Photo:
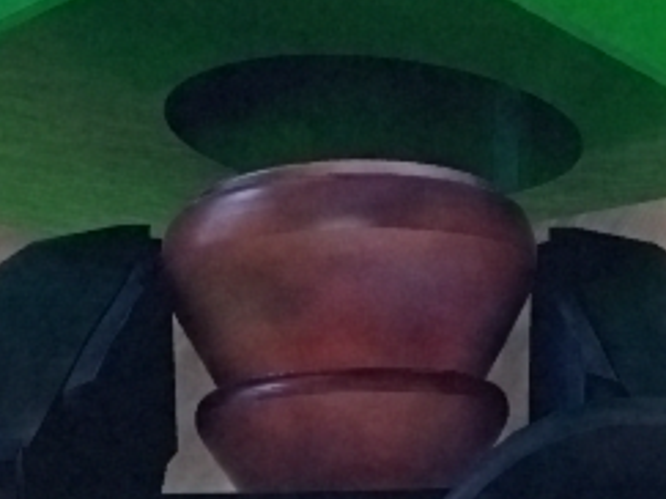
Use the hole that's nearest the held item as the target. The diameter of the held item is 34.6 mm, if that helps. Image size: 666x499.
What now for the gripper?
Swing the held item's rear end 7° left, pivoting on its leading end. Shift the held item 1.7 mm right and 7.5 mm toward the camera. Then slide it straight in.
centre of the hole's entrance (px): (374, 138)
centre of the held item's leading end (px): (349, 207)
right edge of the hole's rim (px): (579, 158)
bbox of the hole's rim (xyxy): [163, 54, 582, 201]
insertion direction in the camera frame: [0.07, -0.94, 0.34]
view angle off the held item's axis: 74°
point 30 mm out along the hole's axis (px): (341, 482)
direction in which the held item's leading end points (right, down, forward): [-0.04, -0.94, 0.33]
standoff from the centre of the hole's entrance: 4.4 mm
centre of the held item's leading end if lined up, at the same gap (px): (369, 185)
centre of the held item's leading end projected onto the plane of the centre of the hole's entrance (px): (353, 162)
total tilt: 7°
